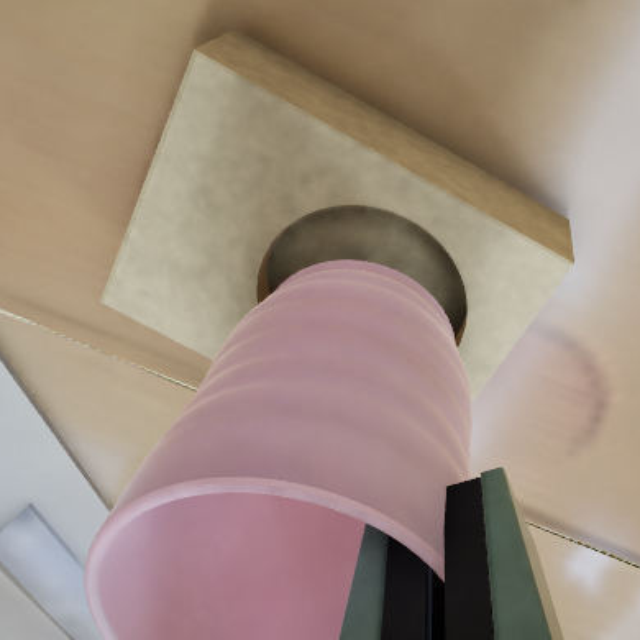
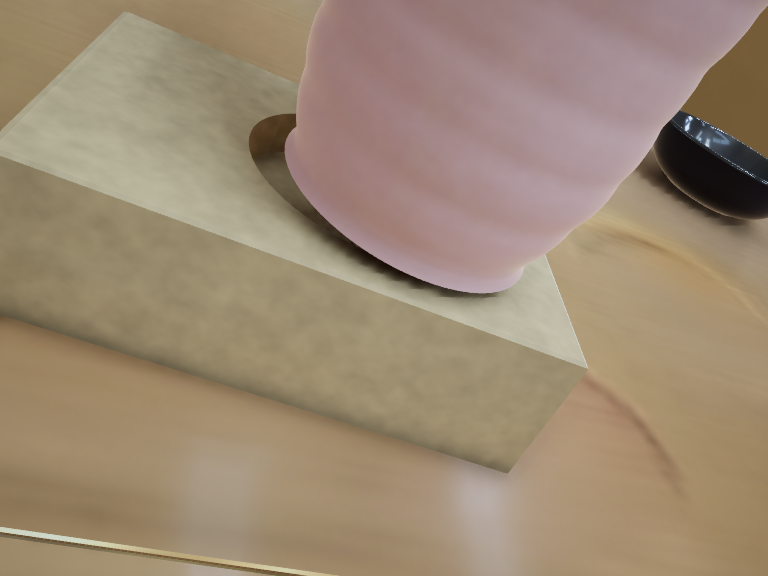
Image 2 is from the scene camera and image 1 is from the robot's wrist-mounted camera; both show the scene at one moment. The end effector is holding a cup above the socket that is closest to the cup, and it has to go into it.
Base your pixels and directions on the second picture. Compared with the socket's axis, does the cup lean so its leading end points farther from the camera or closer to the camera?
farther

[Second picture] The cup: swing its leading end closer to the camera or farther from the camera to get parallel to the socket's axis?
closer

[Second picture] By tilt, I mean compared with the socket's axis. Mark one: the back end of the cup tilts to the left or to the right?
right

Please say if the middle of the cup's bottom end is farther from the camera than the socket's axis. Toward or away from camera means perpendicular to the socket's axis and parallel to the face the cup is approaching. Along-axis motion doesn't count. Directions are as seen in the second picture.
no
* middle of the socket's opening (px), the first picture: (360,305)
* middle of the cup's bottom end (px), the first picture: (357,344)
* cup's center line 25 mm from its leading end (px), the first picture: (342,395)
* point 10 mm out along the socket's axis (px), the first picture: (353,322)
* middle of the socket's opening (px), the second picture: (379,186)
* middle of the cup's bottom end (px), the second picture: (405,205)
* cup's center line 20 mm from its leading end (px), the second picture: (451,131)
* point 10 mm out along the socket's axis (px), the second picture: (397,149)
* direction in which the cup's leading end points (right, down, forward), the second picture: [-0.46, 0.72, 0.52]
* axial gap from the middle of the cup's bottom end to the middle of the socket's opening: 2.7 mm
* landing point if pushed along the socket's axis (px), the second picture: (400,215)
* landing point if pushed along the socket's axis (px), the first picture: (359,339)
